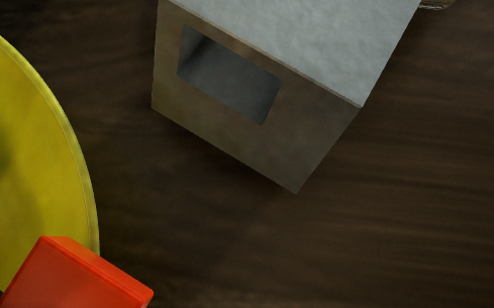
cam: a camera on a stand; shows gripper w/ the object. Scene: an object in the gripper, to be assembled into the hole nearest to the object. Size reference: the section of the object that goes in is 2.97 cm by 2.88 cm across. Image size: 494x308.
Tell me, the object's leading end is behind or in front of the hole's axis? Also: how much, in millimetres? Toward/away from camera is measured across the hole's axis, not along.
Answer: behind, 4.1 mm
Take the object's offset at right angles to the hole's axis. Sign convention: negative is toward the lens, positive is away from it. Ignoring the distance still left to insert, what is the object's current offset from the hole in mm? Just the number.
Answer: 4.1
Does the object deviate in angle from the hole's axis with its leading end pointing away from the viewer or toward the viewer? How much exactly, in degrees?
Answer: toward, 14°
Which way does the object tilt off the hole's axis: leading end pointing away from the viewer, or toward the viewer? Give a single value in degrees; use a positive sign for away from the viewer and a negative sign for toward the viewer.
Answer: -14
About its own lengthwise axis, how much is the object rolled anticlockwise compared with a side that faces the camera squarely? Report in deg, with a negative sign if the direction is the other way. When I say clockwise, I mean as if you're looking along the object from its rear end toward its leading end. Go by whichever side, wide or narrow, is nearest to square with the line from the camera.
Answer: 7
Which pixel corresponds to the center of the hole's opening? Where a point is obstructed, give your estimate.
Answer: x=225, y=78
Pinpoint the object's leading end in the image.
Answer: x=102, y=264
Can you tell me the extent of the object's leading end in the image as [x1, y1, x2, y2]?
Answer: [40, 233, 155, 300]
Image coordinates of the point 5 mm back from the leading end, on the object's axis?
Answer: x=91, y=282
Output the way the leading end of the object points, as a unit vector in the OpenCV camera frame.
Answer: [0.52, -0.84, 0.15]
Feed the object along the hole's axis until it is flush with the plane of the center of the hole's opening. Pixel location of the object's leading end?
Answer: x=223, y=84
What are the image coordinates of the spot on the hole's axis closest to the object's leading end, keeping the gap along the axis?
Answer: x=101, y=261
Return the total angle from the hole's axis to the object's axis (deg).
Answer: 14°
